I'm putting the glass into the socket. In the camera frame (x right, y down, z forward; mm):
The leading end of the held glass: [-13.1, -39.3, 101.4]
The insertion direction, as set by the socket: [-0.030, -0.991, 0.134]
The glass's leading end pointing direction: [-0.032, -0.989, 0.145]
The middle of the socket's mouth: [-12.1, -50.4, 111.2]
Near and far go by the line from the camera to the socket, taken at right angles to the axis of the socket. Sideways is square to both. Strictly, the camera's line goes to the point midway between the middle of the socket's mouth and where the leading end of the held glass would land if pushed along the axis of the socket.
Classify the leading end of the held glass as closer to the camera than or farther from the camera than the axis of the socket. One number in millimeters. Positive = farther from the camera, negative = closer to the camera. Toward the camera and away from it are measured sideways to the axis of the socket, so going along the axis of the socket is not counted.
-8.0

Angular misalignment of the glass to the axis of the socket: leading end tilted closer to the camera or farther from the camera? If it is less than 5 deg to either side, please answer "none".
none

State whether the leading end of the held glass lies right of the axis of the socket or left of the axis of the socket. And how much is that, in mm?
2.3 mm left
